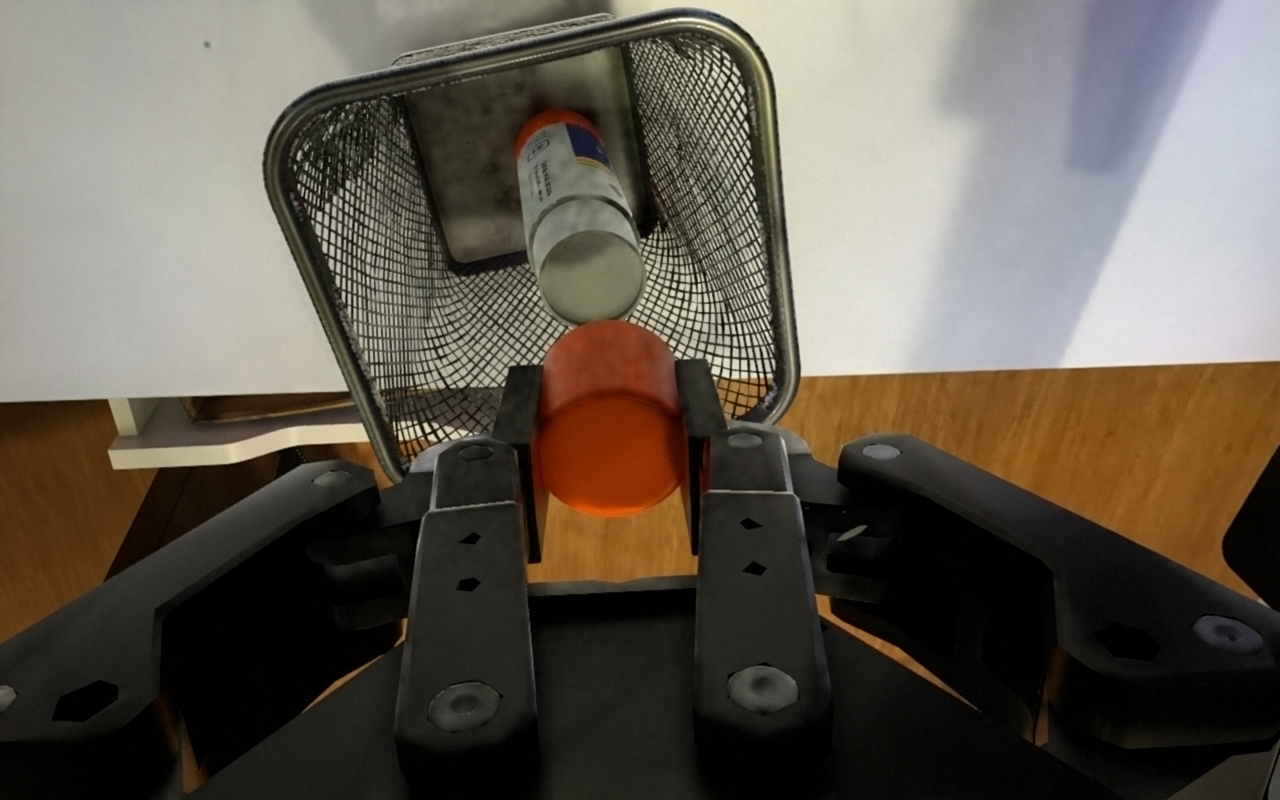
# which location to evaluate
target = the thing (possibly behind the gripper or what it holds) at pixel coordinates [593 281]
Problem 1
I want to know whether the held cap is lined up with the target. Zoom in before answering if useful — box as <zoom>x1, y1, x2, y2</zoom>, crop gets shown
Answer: <zoom>370, 170, 790, 590</zoom>
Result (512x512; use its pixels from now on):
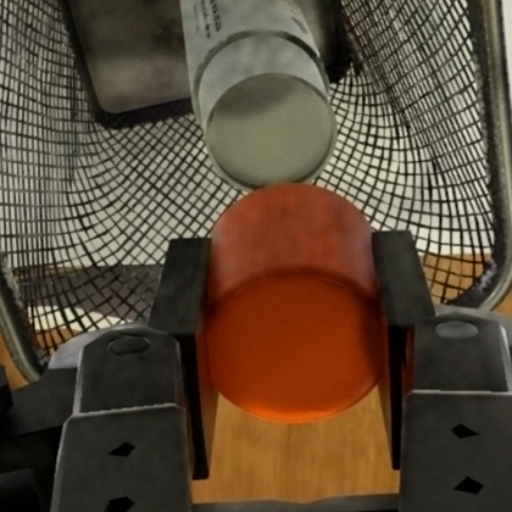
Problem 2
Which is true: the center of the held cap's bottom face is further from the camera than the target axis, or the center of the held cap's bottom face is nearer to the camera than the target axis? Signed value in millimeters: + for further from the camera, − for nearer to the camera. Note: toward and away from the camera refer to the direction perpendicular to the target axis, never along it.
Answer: 8
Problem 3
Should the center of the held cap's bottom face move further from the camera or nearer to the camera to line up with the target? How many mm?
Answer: 8 mm nearer
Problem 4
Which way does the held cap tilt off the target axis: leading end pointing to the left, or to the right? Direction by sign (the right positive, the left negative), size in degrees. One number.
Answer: 5.9
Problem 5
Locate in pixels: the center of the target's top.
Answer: (271, 136)
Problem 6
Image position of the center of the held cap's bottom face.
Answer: (292, 258)
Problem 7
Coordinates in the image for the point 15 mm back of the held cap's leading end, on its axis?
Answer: (294, 311)
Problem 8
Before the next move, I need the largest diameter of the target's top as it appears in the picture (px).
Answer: 133
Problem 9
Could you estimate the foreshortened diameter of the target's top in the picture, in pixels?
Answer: 120
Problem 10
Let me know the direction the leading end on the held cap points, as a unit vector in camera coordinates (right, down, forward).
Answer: [-0.05, -0.53, 0.84]
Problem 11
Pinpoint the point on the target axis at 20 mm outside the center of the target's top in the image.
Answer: (285, 185)
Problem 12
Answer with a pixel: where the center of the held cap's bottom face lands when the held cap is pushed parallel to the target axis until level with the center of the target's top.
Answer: (272, 175)
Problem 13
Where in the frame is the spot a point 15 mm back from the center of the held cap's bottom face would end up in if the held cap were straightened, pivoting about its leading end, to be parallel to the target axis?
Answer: (305, 309)
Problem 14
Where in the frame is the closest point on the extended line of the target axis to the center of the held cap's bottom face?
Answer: (292, 215)
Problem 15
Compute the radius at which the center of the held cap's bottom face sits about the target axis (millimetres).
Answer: 8
